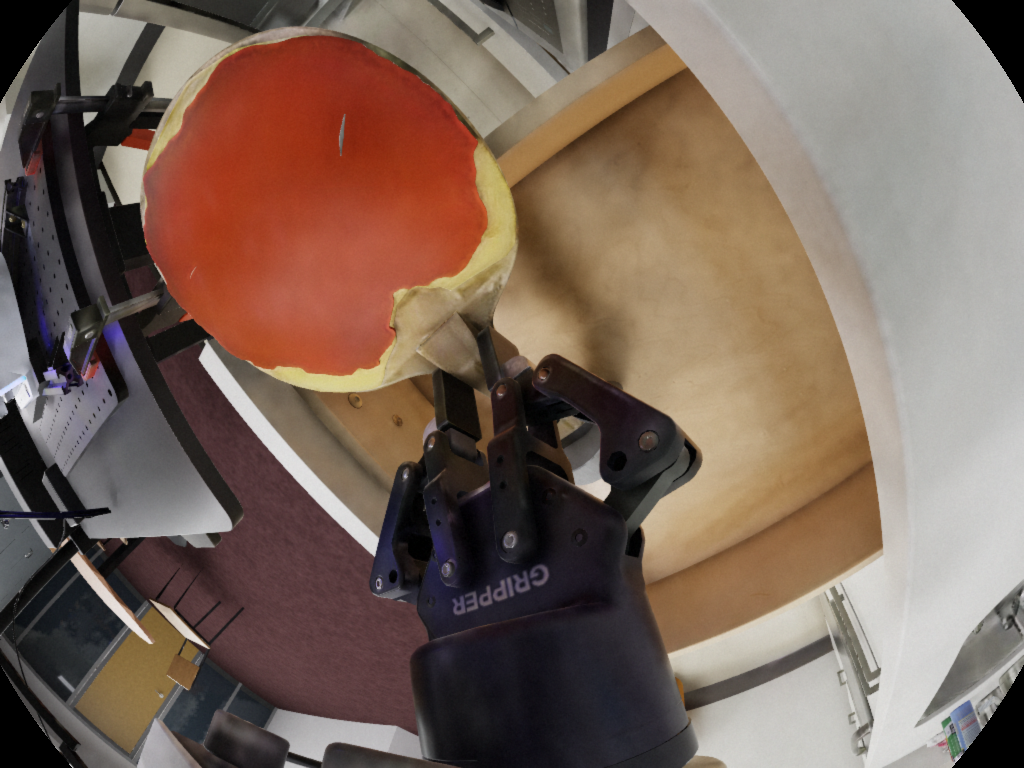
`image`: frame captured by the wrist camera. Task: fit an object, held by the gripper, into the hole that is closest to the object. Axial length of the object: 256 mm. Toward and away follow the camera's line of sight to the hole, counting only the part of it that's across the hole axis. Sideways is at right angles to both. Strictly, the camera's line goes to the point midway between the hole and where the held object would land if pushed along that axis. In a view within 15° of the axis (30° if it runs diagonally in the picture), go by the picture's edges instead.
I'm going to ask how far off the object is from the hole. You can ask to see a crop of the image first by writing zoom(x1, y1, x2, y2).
zoom(410, 250, 650, 490)
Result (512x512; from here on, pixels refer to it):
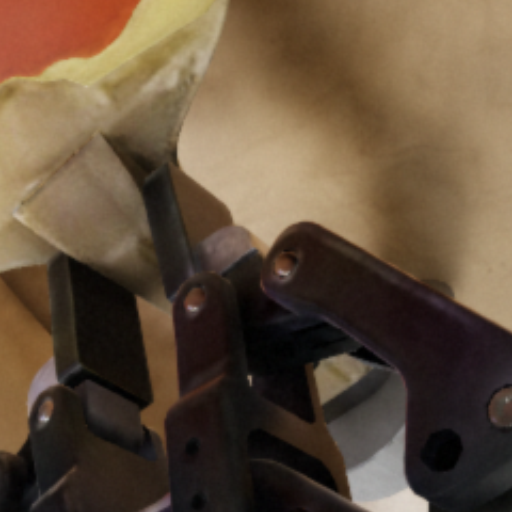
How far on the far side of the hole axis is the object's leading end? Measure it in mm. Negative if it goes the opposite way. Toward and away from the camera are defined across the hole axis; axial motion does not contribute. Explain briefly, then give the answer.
Leading end at [332, 362], hole at [335, 372]
Gap along the axis ≈ 5.1 mm
Pushed straight in, it lands at [342, 369]
Its miss has a component of 4.1 px nearer to the camera
Scale that way ≈ 2.54 px/mm
Offset = 4.1 / 2.54 = 1.6 mm
Final answer: -1.6
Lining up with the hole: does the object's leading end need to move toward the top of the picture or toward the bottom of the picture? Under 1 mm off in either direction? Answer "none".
Down
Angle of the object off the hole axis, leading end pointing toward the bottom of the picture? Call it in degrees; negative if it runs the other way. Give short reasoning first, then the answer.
Leading end at [332, 362]
50 mm back along its center line: [217, 276]
If it were straight, that would be at [217, 278]
The difference has a component of 2.2 px toward the top of the picture
At about 4.09 px/mm, that's 2.2 / 4.09 = 0.5 mm
Its back end leans asin(0.5 / 50) = 1° that way, so its leading end points toward the bottom of the picture
Final answer: 1
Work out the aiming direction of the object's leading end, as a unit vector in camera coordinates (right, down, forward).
[0.65, 0.48, 0.60]
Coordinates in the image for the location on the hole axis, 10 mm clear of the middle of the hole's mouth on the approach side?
[315, 358]
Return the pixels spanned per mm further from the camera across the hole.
2.5
